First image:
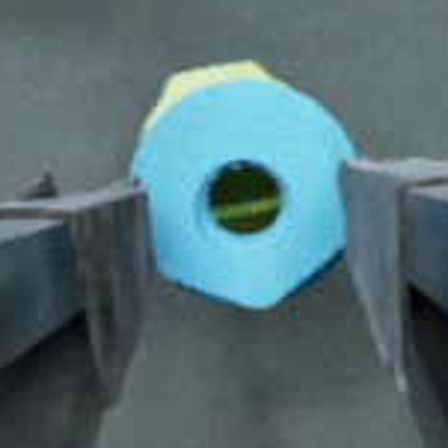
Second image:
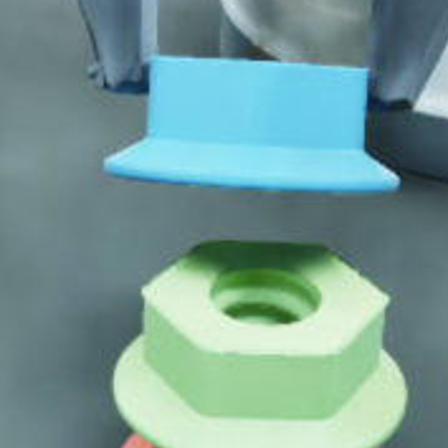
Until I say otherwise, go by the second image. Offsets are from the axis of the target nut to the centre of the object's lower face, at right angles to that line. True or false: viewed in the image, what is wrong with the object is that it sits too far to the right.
False
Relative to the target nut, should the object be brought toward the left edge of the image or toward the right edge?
It should be brought toward the right edge.
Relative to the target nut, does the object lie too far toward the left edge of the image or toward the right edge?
It lies too far toward the left edge.
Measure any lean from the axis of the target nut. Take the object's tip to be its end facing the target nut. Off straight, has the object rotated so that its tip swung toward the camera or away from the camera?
Toward the camera
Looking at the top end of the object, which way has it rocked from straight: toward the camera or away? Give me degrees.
Away from the camera, 23°
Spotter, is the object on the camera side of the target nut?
No
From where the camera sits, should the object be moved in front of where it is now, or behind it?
in front
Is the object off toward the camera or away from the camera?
away from the camera
